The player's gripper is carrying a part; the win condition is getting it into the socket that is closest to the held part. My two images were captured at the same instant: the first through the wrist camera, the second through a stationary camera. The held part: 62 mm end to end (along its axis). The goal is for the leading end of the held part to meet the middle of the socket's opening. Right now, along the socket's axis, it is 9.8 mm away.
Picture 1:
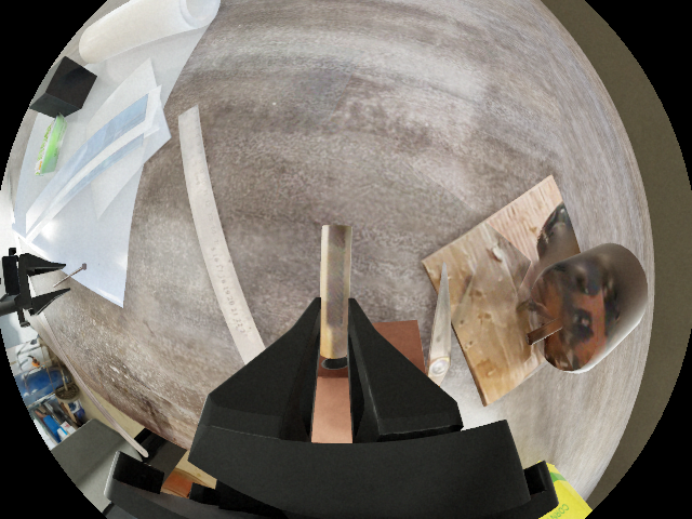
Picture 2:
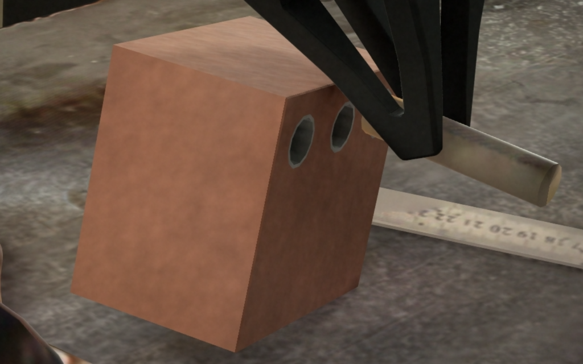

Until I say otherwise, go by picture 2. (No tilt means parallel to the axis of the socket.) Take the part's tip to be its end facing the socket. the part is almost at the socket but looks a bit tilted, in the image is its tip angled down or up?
its tip is angled up.
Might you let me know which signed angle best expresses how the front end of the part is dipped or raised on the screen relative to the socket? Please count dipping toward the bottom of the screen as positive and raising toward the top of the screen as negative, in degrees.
-5°
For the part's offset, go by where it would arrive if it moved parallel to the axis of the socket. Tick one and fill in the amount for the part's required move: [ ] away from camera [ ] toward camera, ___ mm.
Away from camera, 3.7 mm
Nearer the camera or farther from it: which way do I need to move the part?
Farther from it.
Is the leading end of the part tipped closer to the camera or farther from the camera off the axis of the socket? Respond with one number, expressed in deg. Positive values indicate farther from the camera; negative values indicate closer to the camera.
7
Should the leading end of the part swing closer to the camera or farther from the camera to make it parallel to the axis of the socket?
Closer
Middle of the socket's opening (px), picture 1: [336, 362]
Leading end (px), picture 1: [333, 352]
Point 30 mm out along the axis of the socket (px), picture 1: [329, 310]
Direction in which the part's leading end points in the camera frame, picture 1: [-0.03, 1.00, 0.04]
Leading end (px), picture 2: [374, 111]
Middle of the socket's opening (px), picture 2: [342, 126]
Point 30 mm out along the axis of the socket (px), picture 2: [430, 153]
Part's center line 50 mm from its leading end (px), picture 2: [514, 170]
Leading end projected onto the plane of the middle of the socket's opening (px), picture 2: [345, 103]
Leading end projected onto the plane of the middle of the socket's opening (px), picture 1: [336, 369]
